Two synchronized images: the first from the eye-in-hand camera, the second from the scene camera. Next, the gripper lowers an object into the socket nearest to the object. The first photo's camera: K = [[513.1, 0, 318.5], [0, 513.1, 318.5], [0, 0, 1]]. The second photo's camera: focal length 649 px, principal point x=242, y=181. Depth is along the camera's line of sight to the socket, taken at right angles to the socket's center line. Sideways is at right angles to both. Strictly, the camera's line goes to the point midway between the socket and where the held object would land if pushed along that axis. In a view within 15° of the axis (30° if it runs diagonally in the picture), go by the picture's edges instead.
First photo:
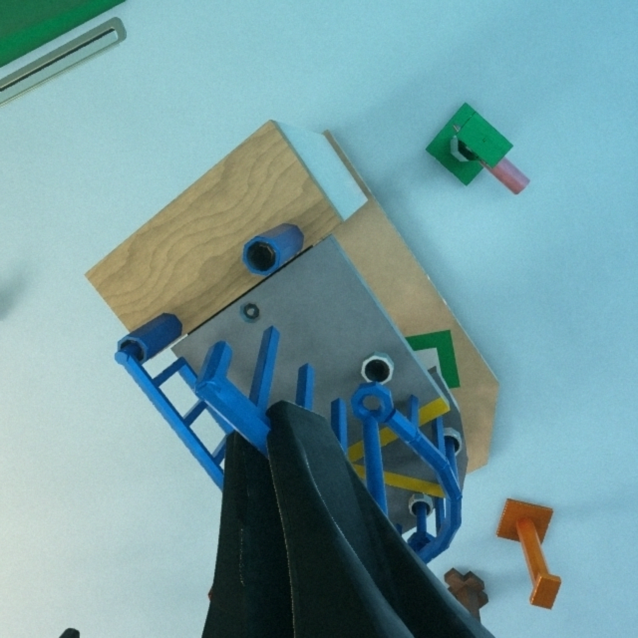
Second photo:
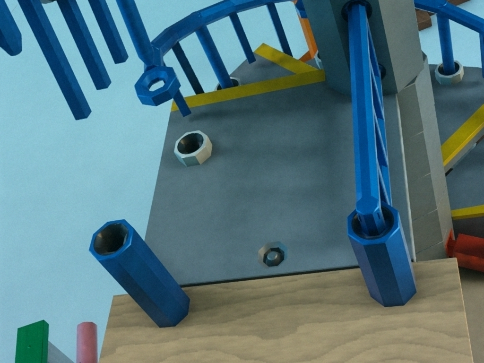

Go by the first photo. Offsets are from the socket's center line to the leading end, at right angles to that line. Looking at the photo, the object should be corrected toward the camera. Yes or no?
Yes
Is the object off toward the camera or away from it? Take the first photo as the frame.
away
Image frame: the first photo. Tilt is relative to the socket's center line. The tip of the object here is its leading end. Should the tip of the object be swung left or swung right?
It should be swung right.
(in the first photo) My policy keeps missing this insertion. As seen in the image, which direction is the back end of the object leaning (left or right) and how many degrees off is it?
Right, 10 degrees
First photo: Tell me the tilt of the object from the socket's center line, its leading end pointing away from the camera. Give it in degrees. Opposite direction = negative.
-12
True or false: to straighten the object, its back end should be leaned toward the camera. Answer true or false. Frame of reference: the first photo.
true
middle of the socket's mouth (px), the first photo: x=371, y=405
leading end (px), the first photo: x=369, y=417
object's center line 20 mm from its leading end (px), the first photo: x=372, y=455
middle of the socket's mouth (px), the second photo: x=154, y=81
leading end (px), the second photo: x=150, y=64
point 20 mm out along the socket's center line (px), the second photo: x=130, y=39
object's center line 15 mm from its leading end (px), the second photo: x=135, y=25
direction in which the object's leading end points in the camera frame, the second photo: [0.28, 0.80, 0.53]
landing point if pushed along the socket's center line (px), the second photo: x=158, y=78
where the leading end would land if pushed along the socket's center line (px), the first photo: x=370, y=409
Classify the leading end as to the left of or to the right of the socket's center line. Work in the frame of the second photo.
right
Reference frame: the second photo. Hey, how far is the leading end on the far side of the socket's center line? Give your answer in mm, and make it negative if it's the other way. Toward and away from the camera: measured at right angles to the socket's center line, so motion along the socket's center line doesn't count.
+0.6
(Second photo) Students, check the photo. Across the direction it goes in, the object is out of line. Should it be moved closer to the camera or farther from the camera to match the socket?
Closer
